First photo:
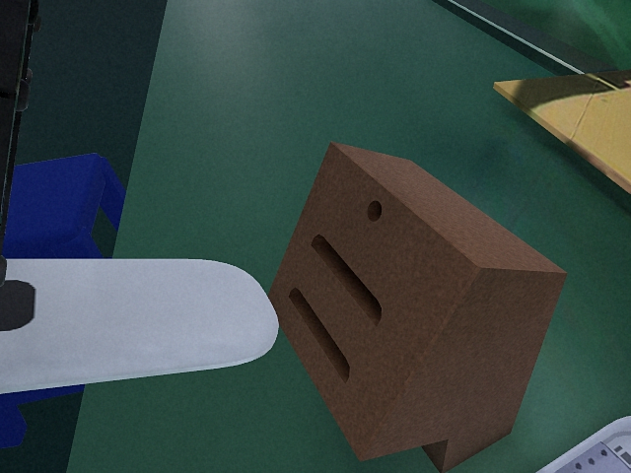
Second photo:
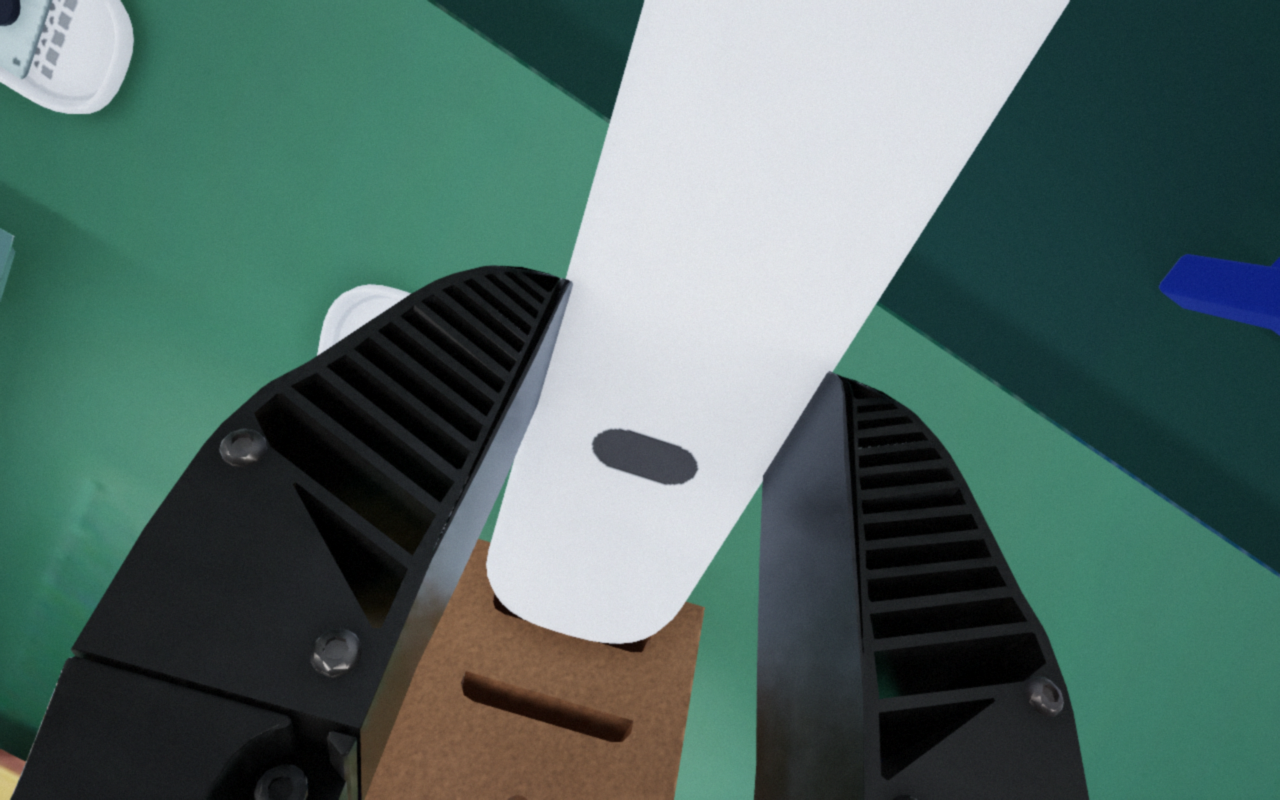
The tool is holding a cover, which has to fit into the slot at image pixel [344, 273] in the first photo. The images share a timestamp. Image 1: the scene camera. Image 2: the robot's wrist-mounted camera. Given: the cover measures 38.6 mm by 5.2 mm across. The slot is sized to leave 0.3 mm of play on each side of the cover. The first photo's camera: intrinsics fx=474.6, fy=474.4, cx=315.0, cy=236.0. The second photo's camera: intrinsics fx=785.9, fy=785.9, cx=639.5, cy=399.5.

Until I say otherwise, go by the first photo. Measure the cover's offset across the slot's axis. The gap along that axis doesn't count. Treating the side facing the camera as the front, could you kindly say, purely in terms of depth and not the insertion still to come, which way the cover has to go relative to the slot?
Toward the front

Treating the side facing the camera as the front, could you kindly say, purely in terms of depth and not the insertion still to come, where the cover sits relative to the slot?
Behind it

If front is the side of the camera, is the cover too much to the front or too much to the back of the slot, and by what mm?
Too much to the back, 4 mm.

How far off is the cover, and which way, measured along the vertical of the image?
8 mm toward the bottom

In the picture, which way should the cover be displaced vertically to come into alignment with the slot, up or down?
Up

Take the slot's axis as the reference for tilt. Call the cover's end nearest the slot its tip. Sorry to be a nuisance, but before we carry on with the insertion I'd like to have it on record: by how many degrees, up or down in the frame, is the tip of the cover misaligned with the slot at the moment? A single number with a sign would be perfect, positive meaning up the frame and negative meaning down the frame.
+3°

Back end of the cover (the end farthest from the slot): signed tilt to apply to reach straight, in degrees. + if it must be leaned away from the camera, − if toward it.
-5°

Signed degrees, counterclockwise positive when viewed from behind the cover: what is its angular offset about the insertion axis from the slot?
+2

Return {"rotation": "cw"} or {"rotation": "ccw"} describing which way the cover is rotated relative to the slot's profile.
{"rotation": "ccw"}
